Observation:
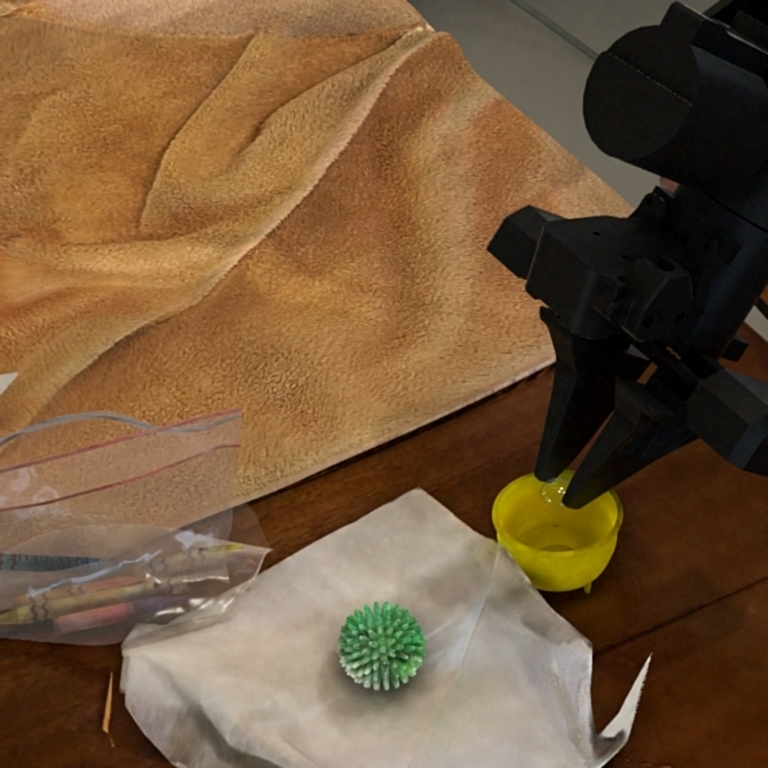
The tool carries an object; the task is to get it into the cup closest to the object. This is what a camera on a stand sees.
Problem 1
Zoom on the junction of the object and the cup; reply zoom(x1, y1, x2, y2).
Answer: zoom(420, 410, 670, 660)
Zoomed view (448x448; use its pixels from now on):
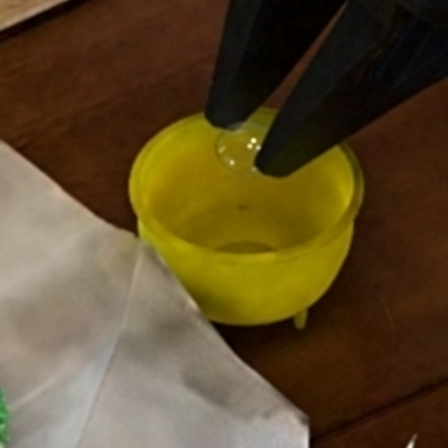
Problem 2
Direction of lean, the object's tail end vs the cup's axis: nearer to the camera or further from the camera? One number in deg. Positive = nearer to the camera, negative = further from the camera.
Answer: -7
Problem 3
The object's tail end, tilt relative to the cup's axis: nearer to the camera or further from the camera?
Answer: further
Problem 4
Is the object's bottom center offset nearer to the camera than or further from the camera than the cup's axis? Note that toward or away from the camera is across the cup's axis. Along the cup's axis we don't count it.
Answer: further
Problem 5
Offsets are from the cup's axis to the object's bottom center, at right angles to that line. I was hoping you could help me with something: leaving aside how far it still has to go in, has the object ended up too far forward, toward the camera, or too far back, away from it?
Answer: back
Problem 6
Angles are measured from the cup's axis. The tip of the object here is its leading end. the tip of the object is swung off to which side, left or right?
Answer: left
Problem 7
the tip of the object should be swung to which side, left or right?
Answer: right
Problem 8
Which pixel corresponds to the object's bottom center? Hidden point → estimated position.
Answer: (249, 159)
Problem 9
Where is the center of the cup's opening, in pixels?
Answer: (246, 181)
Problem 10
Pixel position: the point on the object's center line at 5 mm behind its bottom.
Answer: (251, 143)
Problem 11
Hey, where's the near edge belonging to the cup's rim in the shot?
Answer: (246, 254)
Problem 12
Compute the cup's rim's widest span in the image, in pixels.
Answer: 213 px
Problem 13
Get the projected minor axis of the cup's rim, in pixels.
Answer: 141 px
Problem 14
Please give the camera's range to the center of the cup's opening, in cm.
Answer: 109.4 cm
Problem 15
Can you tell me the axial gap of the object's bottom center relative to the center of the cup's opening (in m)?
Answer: 0.0037 m
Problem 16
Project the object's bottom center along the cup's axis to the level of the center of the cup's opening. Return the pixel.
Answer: (249, 169)
